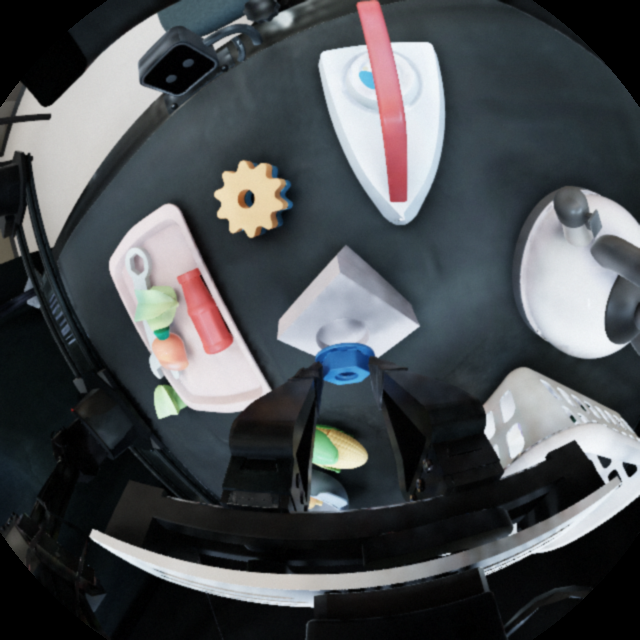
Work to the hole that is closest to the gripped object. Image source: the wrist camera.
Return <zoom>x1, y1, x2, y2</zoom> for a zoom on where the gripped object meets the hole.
<zoom>270, 280, 400, 410</zoom>
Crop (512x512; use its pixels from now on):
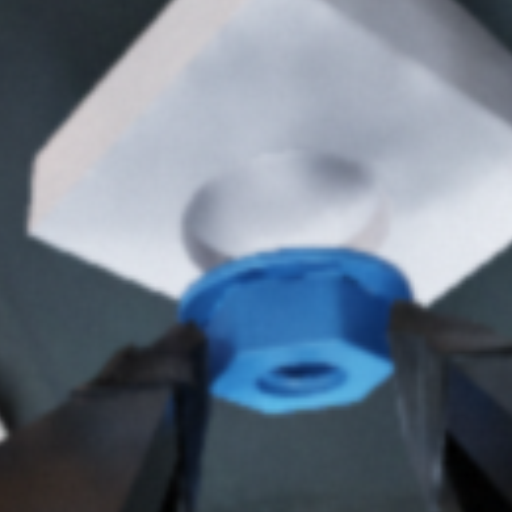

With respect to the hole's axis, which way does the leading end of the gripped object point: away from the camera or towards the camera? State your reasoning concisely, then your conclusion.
If it were straight, the gripped object would be seen about 53° from end-on
It's seen about 64° from end-on
Its rear end leans 64 - 53 = 11° away from the camera, so its leading end points towards the camera
Answer: towards

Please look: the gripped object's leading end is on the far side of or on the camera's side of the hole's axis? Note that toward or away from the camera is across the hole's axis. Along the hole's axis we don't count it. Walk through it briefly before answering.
Leading end at [295, 301], hole at [287, 228]
Gap along the axis ≈ 21.5 mm
Pushed straight in, it lands at [280, 195]
Its miss has a component of 33.2 px towards the camera
Scale that way ≈ 4.14 px/mm
Offset = 33.2 / 4.14 = 8.0 mm
Answer: camera's side

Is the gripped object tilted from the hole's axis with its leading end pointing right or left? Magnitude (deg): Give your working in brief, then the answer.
Leading end at [295, 301]
10 mm back along its center line: [300, 364]
If it were straight, that would be at [302, 357]
The difference has a component of 2.8 px left
At about 7.1 px/mm, that's 2.8 / 7.1 = 0.4 mm
Its rear end leans asin(0.4 / 10) = 2° that way, so its leading end points right
Answer: 2° right

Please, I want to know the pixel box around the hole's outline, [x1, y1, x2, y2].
[180, 150, 392, 294]

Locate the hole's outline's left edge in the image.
[181, 242]

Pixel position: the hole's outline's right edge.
[392, 213]

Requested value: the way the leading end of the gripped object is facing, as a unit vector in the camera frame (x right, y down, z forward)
[-0.04, -0.83, 0.56]

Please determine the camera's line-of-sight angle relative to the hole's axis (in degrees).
49

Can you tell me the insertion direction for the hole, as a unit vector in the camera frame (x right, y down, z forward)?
[-0.05, -0.70, 0.72]
